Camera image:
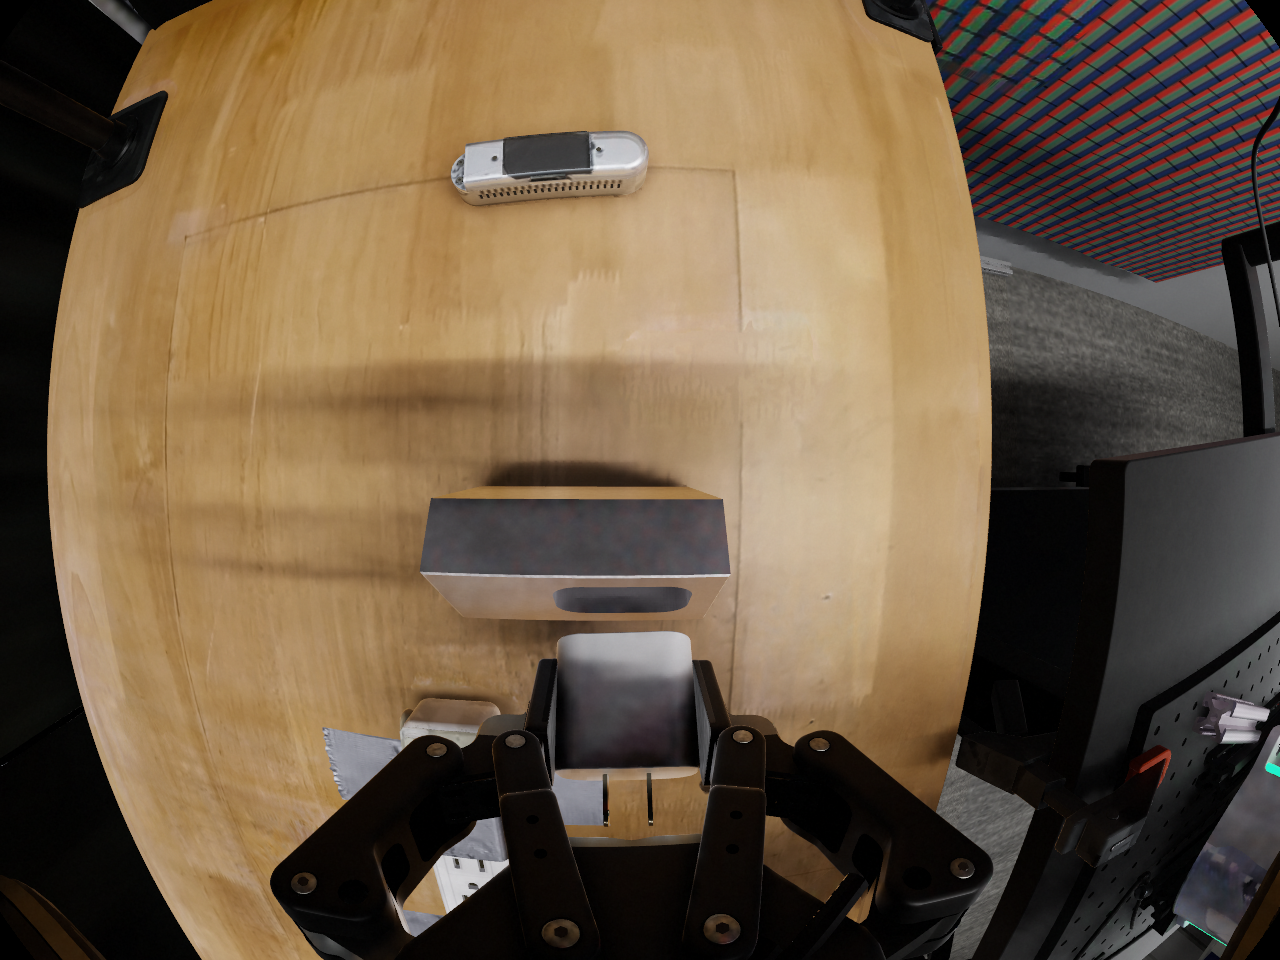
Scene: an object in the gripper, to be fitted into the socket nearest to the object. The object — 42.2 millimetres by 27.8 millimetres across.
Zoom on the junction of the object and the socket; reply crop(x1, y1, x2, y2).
crop(470, 470, 810, 810)
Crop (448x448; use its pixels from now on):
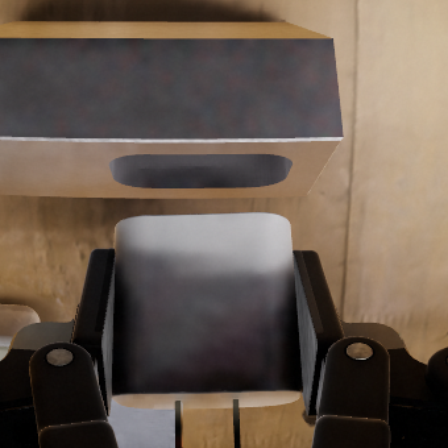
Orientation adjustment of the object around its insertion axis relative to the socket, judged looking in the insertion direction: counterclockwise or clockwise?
clockwise
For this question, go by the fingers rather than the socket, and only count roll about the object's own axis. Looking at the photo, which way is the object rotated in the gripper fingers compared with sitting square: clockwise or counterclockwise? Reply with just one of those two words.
counterclockwise
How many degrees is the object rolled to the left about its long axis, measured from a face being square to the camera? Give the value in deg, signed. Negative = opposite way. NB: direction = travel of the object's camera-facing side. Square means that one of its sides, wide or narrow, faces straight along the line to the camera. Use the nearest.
+2
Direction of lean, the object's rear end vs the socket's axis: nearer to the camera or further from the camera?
Nearer
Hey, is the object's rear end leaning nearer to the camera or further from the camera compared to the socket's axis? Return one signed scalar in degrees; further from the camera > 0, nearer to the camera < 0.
-10
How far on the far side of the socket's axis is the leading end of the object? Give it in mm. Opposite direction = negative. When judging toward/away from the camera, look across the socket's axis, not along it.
+6.5
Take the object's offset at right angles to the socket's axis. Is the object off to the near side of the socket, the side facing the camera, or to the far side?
far
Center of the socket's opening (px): (200, 172)
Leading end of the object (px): (203, 234)
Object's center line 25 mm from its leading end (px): (205, 332)
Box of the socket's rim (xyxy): [109, 153, 292, 188]
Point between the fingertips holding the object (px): (203, 280)
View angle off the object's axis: 69 deg
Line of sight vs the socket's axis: 74 deg
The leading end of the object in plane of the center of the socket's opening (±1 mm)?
No
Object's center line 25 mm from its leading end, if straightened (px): (205, 334)
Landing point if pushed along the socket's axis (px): (202, 179)
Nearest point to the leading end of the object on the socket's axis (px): (201, 229)
